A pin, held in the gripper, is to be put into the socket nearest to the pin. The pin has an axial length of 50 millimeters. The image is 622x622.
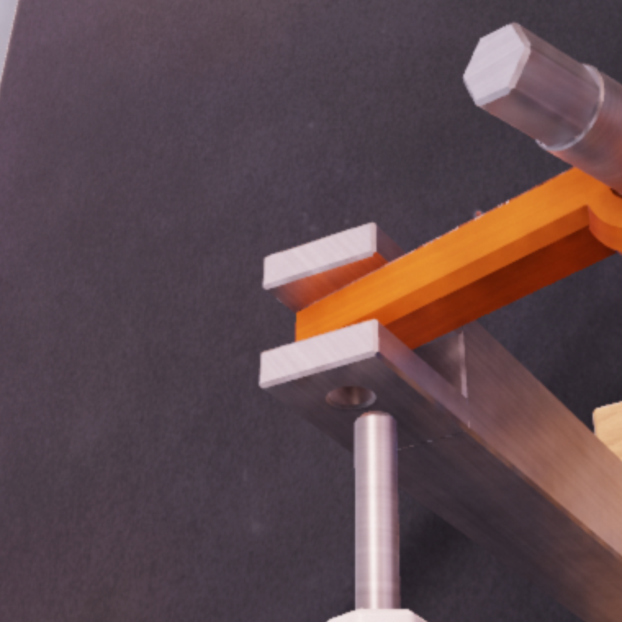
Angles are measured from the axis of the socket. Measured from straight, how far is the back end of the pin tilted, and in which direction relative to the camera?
4°, away from the camera
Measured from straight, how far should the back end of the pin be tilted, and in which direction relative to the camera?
4°, toward the camera
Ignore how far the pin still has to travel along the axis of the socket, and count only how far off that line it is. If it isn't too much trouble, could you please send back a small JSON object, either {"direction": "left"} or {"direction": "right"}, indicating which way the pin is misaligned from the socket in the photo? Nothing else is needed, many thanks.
{"direction": "right"}
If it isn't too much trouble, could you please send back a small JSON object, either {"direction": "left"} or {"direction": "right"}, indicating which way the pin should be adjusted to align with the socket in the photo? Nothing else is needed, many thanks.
{"direction": "left"}
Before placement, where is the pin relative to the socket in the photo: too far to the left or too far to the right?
It's too far to the right.
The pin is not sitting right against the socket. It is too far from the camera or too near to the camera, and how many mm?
Too near to the camera, by 4.2 mm.
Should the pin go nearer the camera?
No
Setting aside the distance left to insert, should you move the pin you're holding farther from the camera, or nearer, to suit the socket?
Farther
